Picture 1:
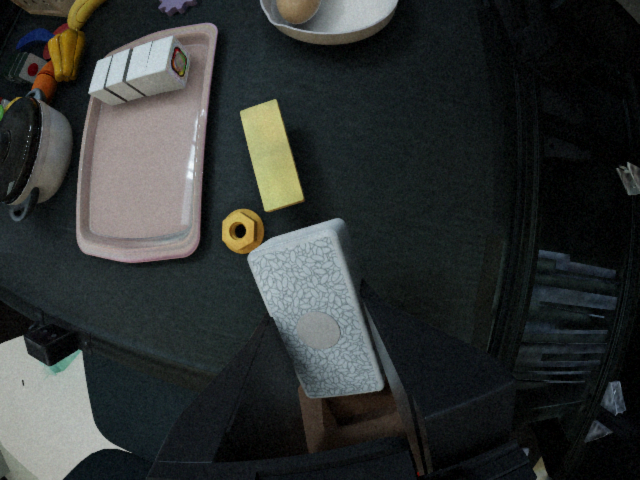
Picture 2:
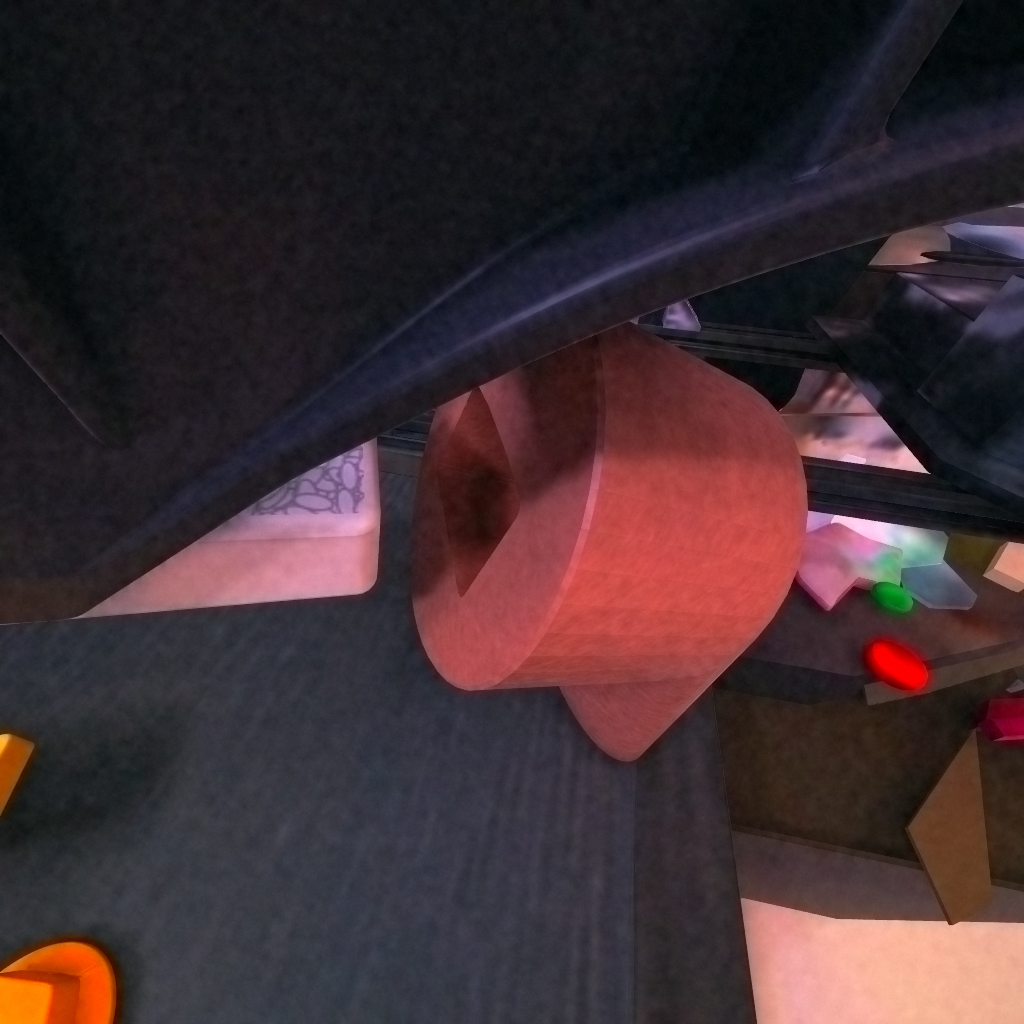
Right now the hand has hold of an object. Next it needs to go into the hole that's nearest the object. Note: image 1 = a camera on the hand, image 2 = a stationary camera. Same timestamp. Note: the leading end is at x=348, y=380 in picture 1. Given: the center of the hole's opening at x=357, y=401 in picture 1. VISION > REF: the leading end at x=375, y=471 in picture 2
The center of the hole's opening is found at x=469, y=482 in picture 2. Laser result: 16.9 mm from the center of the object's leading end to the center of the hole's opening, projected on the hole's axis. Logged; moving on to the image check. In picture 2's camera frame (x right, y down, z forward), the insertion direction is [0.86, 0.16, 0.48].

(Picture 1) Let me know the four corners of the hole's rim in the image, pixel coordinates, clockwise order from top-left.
x=320, y=390, x=388, y=374, x=399, y=412, x=323, y=430

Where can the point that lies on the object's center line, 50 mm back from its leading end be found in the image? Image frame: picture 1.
x=313, y=285

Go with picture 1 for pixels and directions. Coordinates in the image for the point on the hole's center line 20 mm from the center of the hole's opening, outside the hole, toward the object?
x=348, y=379

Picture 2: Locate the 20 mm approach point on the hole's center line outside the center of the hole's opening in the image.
x=359, y=458

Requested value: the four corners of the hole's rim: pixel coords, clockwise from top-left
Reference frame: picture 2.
x=478, y=377, x=525, y=504, x=459, y=601, x=435, y=469

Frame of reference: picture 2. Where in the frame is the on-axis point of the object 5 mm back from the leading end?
x=344, y=471

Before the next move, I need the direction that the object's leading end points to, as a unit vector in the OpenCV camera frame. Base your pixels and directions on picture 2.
[0.94, -0.03, 0.35]

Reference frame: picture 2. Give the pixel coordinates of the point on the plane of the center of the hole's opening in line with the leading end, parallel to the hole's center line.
x=466, y=489

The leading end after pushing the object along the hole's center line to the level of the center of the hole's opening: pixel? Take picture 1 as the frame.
x=356, y=399

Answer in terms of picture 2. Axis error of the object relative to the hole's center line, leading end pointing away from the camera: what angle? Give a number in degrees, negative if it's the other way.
-7

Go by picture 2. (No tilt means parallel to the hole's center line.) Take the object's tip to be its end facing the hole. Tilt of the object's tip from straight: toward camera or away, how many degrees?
Toward, 7°

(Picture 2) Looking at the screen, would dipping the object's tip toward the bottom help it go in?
Yes

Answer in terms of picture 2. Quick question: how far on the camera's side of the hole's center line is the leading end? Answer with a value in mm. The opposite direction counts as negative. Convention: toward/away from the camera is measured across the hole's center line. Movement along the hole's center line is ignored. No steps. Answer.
-0.8

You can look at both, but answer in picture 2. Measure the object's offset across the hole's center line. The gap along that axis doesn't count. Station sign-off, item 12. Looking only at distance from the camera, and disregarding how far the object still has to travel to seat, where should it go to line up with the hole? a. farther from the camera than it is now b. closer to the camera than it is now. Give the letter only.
b

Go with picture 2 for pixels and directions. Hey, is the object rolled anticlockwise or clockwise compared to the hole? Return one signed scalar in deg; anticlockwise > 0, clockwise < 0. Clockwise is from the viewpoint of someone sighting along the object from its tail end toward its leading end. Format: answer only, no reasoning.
-12
